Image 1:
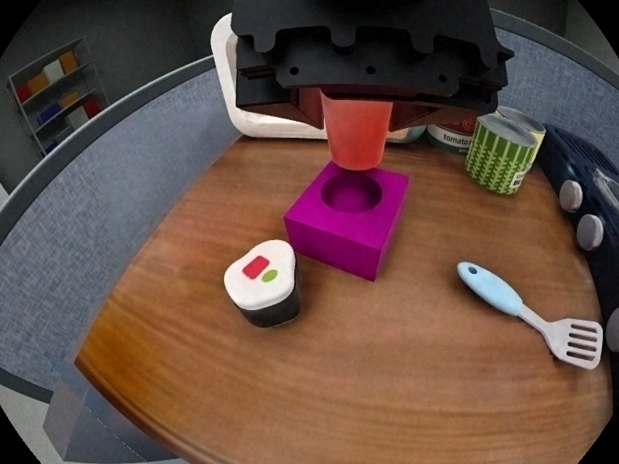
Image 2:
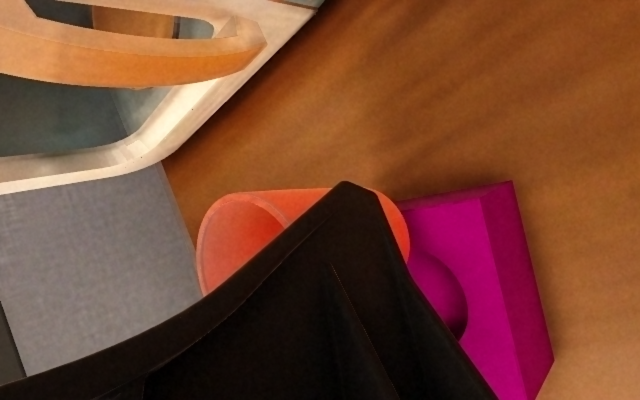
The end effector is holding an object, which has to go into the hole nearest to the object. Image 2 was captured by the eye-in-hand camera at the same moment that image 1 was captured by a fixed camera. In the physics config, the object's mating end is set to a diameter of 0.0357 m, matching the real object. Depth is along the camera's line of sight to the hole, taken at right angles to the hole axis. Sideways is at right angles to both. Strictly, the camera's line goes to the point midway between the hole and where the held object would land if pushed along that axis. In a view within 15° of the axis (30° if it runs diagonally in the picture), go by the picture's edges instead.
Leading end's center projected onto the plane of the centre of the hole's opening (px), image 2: x=379, y=231
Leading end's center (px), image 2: x=368, y=236
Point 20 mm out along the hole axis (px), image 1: x=351, y=163
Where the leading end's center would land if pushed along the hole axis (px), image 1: x=356, y=167
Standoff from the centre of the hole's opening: 7.0 mm
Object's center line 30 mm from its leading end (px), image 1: x=356, y=116
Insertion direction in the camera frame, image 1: [0.10, 0.66, 0.75]
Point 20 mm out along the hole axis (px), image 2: x=382, y=325
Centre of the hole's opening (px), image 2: x=413, y=300
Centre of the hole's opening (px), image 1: x=351, y=191
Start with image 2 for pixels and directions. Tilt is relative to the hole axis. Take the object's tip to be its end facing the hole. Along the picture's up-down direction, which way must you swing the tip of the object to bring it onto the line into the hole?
Upward
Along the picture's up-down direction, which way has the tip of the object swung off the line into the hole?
Downward
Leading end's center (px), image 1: x=356, y=158
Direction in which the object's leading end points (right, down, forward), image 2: [0.64, -0.16, 0.75]
